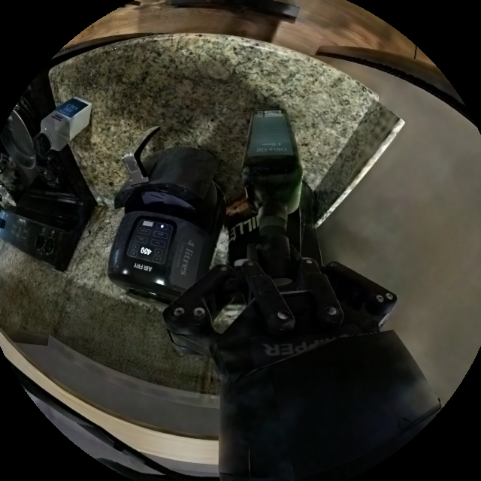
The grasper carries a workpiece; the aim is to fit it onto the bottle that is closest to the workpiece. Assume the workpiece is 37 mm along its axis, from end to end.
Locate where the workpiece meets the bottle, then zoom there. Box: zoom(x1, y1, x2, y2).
zoom(220, 200, 340, 320)
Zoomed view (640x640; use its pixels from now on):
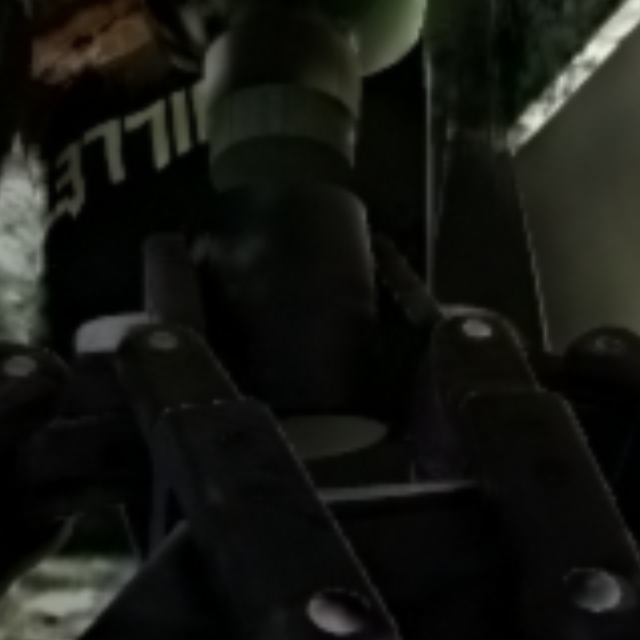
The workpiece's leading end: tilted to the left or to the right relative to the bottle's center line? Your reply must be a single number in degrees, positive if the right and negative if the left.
-7
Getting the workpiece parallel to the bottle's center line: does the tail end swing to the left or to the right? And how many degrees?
7 degrees left
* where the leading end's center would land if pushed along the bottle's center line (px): [275, 134]
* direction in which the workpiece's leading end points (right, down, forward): [-0.02, -0.89, 0.46]
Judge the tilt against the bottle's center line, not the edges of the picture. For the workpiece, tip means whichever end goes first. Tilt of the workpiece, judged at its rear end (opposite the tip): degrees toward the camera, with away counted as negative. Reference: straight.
-4°
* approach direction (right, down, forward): [0.11, -0.86, 0.50]
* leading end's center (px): [274, 224]
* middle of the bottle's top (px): [281, 176]
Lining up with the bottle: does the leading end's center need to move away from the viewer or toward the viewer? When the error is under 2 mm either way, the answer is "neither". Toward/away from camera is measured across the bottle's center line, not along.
away
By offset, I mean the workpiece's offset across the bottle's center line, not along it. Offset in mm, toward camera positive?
13 mm
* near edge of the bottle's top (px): [282, 133]
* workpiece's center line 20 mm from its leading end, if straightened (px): [270, 332]
